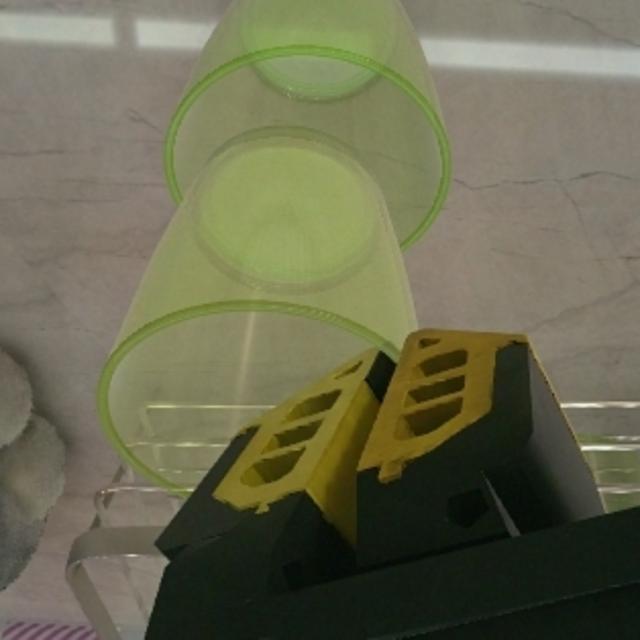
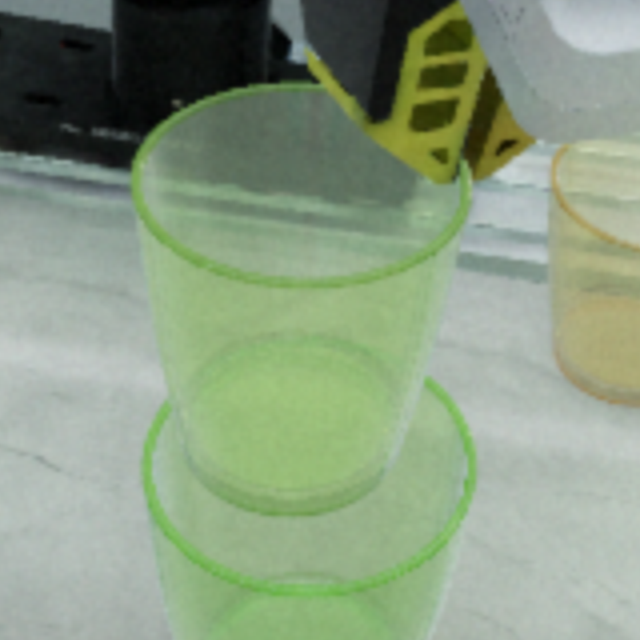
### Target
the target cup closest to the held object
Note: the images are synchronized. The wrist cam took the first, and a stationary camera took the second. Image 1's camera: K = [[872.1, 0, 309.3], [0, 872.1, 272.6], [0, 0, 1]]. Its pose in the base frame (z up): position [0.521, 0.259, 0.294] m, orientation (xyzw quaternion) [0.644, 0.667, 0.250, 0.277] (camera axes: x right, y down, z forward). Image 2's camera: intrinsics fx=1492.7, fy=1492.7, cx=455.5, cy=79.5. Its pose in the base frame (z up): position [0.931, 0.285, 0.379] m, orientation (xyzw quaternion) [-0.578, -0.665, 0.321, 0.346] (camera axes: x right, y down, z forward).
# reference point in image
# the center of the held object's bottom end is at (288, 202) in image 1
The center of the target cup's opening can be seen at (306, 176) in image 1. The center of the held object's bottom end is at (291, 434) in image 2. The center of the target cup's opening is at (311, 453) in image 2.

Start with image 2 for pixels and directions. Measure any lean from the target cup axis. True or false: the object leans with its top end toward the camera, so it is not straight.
False
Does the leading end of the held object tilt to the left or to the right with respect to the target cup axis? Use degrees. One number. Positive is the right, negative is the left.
0
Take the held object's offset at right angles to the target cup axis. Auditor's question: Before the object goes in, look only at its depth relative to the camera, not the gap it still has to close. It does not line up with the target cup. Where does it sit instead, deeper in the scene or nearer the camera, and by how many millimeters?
Nearer the camera, 2.2 mm
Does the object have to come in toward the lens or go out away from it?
out
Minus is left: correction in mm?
5.1 mm
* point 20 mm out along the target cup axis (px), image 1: (302, 221)
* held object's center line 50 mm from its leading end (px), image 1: (275, 329)
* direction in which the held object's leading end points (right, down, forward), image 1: [0.05, -0.67, 0.74]
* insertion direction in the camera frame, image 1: [0.05, -0.69, 0.72]
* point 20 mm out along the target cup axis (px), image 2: (314, 396)
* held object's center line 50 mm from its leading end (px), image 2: (299, 277)
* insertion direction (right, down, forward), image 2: [-0.09, 0.83, 0.55]
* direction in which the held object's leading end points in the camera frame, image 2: [-0.09, 0.84, 0.53]
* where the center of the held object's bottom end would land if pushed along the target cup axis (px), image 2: (290, 459)
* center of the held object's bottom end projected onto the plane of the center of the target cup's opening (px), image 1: (290, 183)
